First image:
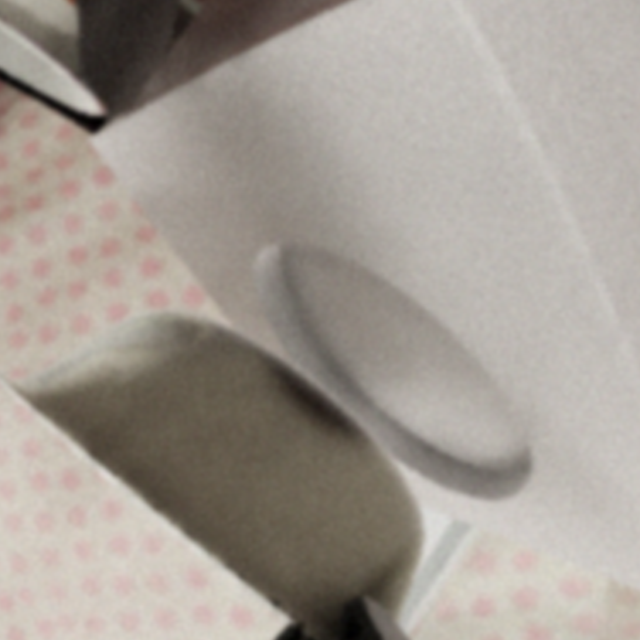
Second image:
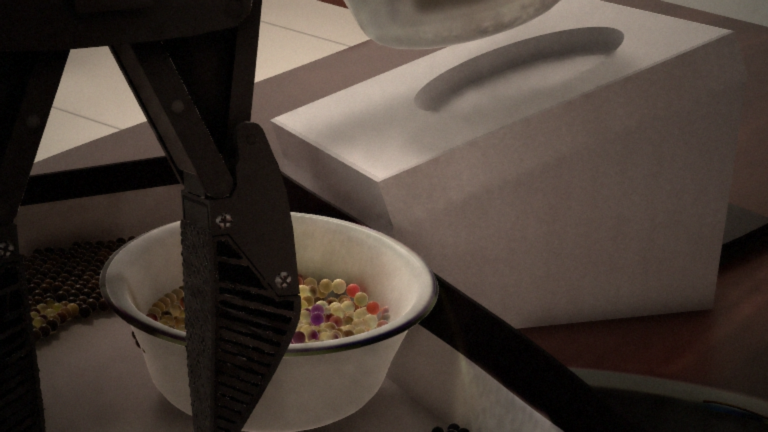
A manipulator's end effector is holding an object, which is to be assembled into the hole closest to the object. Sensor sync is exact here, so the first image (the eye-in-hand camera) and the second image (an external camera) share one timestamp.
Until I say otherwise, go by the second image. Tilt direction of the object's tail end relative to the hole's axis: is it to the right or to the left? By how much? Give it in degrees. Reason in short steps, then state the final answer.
Leading end at [473, 29]
10 mm back along its center line: [467, 5]
If it were straight, that would be at [465, 6]
The difference has a component of 1.8 px to the right
At about 2.56 px/mm, that's 1.8 / 2.56 = 0.7 mm
Its tail end leans asin(0.7 / 10) = 4° that way, so its leading end points to the left
Final answer: 4° right
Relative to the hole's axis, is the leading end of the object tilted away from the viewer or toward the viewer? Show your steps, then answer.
Leading end at [473, 29]
10 mm back along its center line: [467, 5]
If it were straight, that would be at [465, 6]
The difference has a component of 0.2 px away from the viewer
At about 0.53 px/mm, that's 0.2 / 0.53 = 0.4 mm
Its tail end leans asin(0.4 / 10) = 2° that way, so its leading end points toward the viewer
Final answer: toward
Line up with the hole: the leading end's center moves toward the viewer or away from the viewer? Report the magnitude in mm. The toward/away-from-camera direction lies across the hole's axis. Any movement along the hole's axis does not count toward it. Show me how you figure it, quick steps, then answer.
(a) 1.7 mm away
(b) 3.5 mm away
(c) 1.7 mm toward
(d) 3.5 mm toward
The second image: leading end at [473, 29], hole at [517, 67]
The first image: leading end at [300, 406], hole at [384, 381]
Let g be the gap along the axis, d the offset away from the second image's camera, and s the offset to the right in the second image
s ≈ -12.0 mm
In the second image it looks 19.6 mm out along the axis: 0.97 g + 0.24 d = 19.6
In the first image it looks -10.4 mm across the axis (right is positive): 0.77 d + 0.64 s = -10.4
Solving: g = 21.1 mm, d = -3.5 mm
Final answer: b
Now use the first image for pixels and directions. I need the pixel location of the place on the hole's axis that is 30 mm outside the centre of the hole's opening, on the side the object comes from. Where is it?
[304, 469]
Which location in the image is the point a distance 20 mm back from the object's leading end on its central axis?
[246, 473]
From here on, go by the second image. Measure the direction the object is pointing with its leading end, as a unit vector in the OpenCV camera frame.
[0.25, 0.93, 0.26]
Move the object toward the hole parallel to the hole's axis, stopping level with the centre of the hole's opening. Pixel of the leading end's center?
[489, 79]
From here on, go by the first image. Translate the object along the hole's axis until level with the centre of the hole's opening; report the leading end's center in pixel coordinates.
[359, 344]
